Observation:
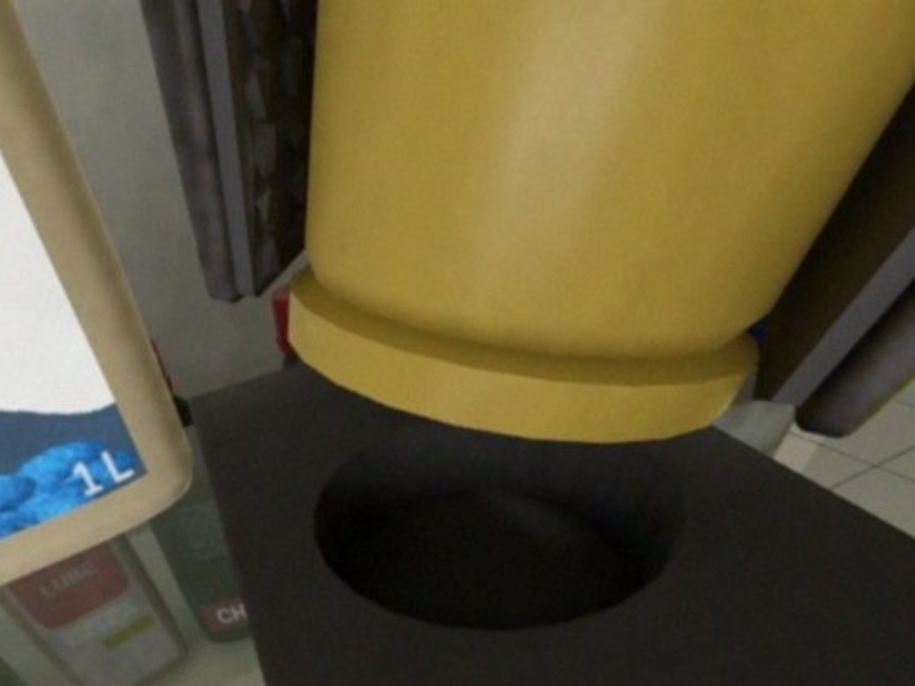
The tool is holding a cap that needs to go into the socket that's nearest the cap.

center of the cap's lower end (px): (495, 345)
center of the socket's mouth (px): (482, 499)
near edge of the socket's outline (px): (470, 630)
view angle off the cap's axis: 75 deg
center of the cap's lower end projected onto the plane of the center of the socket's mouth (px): (481, 498)
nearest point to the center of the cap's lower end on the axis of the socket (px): (496, 346)
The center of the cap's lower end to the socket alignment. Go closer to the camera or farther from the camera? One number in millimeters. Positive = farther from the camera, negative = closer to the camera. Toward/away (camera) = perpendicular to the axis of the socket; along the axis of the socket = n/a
-0.4
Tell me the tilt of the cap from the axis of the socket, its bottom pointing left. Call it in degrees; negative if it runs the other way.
13
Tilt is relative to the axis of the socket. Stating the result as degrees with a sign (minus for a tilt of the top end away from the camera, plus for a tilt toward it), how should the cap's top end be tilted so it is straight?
+7°
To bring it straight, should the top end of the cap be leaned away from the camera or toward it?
Lean it 7 degrees toward the camera.
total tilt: 14 deg
